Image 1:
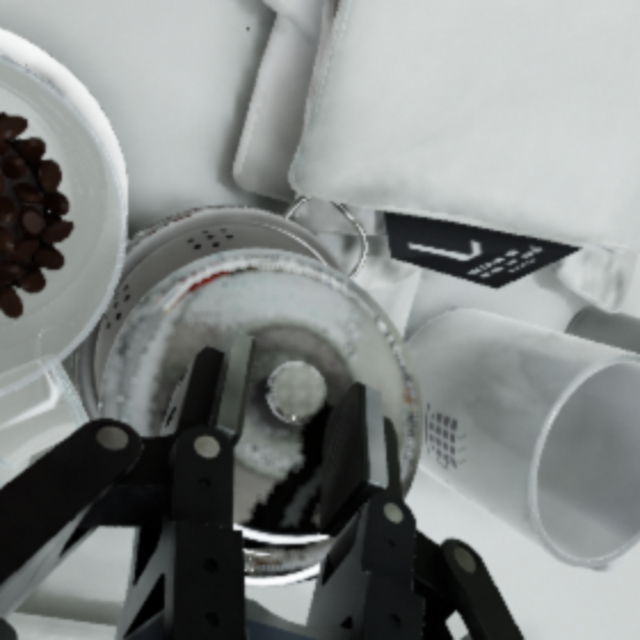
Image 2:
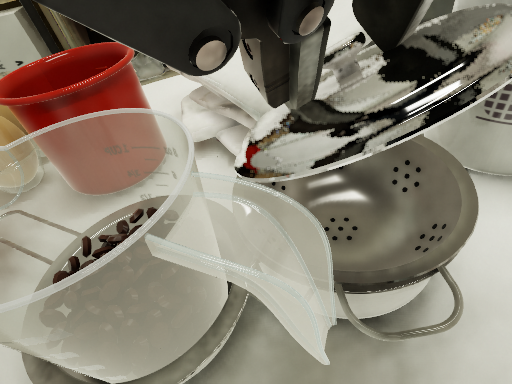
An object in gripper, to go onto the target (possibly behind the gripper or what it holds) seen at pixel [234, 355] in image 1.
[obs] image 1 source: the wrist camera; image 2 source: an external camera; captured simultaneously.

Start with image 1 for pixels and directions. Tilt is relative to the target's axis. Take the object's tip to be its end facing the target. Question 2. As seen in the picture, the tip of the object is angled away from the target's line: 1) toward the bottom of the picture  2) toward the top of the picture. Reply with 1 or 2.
1
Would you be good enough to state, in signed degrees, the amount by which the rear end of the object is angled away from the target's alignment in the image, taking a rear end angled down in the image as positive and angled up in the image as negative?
-28°
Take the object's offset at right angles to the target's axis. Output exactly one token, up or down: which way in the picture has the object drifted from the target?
down
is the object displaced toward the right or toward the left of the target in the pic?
toward the left
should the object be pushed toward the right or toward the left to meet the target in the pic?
toward the right
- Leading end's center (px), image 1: [277, 403]
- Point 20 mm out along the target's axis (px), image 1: [255, 370]
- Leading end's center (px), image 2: [358, 97]
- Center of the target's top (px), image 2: [343, 180]
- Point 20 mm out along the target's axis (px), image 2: [345, 142]
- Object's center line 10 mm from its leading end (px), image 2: [346, 69]
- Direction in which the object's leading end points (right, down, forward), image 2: [0.50, 0.79, 0.35]
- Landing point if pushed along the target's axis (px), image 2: [351, 185]
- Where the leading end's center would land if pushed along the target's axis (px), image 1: [231, 369]
